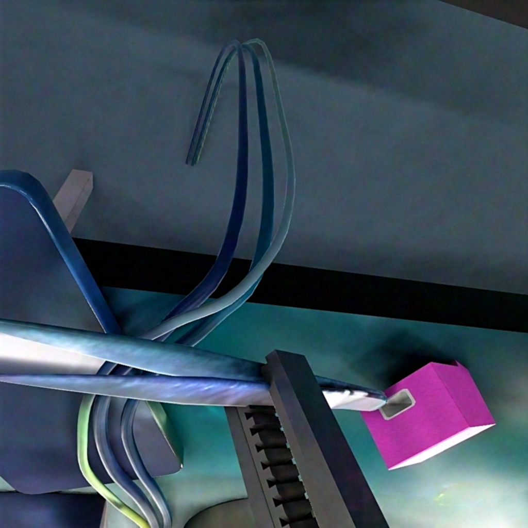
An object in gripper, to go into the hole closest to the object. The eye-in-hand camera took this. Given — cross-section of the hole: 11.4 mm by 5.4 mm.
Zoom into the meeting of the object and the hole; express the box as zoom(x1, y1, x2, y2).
zoom(320, 360, 430, 470)
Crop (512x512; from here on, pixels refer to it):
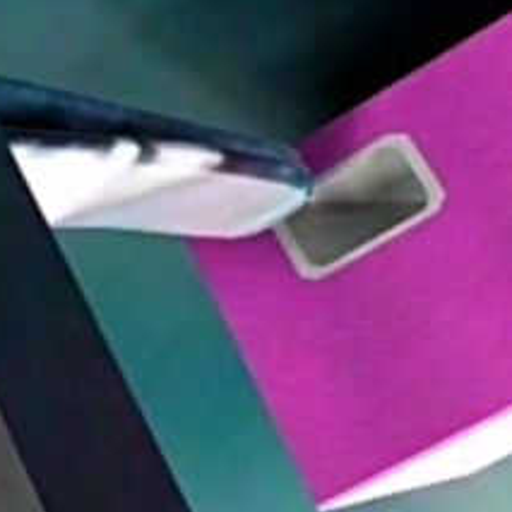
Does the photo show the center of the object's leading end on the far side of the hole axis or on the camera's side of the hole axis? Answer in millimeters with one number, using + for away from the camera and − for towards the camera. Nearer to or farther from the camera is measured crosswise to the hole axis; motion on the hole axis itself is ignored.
4
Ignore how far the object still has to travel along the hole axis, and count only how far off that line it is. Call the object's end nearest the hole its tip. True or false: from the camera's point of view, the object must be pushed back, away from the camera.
False
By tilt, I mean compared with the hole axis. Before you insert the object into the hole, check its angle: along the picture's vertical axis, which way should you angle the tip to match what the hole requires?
Up
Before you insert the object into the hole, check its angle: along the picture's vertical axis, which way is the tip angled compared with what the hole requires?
Down
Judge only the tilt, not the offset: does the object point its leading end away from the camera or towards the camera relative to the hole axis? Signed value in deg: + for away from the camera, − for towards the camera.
-1
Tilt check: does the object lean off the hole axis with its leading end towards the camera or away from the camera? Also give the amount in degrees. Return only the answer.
1° towards
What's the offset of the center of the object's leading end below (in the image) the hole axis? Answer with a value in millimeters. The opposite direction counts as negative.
-1
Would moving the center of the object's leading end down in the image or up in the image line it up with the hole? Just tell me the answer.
Down
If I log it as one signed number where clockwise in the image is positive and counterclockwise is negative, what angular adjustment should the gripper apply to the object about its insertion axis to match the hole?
3°
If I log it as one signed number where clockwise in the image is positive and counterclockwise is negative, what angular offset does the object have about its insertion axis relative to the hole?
-3°
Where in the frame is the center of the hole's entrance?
[354, 206]
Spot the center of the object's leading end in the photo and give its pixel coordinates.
[277, 197]
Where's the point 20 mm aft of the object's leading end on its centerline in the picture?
[140, 179]
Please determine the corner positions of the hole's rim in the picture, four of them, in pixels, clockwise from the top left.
[277, 208], [396, 138], [433, 204], [312, 274]
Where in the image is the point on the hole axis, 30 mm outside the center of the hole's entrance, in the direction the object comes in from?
[155, 209]
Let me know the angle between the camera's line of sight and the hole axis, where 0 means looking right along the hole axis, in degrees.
25
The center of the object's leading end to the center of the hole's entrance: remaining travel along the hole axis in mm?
4 mm
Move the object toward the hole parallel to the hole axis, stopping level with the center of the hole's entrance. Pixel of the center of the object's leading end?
[300, 197]
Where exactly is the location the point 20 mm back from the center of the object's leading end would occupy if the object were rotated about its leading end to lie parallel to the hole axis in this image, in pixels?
[144, 198]
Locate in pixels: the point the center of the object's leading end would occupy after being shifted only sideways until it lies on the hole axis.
[331, 206]
